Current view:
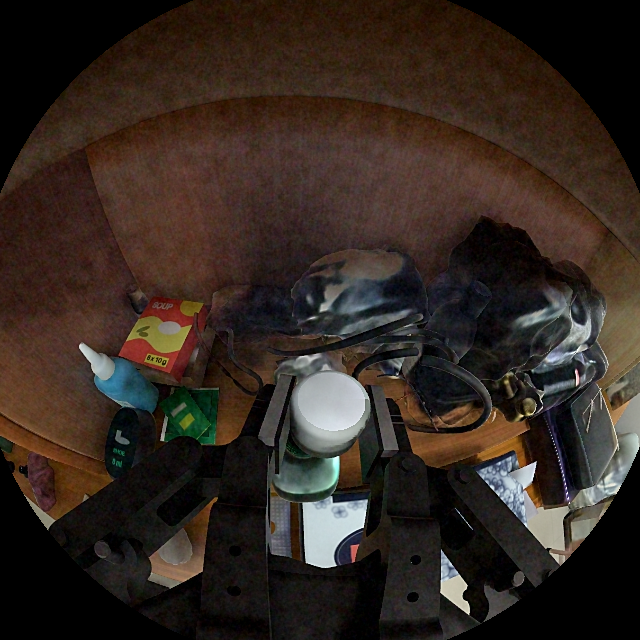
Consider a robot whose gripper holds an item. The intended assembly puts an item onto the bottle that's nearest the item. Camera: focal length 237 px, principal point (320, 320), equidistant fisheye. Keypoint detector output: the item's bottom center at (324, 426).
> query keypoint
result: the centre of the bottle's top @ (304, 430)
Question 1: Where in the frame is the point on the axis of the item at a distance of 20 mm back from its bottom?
(330, 404)
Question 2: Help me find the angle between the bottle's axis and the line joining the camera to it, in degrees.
13°
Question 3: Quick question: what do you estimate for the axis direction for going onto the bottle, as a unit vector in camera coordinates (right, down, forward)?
[-0.07, 0.63, 0.77]
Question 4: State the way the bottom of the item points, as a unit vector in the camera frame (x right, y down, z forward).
[-0.10, 0.76, 0.64]
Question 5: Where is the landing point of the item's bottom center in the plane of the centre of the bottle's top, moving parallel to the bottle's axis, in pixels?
(322, 430)
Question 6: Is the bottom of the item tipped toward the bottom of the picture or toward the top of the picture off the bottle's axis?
Down
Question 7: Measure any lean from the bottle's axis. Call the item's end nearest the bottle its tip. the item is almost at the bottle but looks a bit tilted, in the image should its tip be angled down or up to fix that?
its tip should be angled up.
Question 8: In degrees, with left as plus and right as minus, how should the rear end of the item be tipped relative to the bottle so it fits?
+2°
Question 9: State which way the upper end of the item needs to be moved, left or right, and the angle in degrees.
Left, 2 degrees
